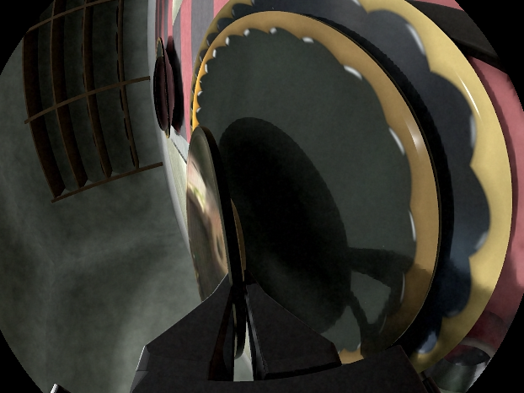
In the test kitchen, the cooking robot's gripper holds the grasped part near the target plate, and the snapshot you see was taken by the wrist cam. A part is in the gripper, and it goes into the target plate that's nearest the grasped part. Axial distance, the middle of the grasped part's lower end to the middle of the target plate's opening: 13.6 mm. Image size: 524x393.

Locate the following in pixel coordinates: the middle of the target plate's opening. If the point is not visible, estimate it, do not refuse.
(240, 210)

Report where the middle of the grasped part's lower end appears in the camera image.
(227, 241)

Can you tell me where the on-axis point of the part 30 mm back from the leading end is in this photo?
(198, 245)

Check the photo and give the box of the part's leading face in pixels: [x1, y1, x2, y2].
[215, 191, 246, 289]

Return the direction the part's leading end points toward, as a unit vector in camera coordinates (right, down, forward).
[0.91, -0.07, 0.41]

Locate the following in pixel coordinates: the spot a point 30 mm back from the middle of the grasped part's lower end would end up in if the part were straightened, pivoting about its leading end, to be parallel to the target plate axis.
(199, 251)

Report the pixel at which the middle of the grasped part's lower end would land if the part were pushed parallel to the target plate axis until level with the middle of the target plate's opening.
(239, 236)

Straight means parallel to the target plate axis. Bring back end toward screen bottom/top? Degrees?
Toward screen bottom, 13°

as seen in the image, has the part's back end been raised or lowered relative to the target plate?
it's been raised.

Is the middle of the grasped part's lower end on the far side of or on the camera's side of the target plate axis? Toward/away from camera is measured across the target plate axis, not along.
Far side

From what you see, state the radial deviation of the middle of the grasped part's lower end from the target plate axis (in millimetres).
37.2 mm
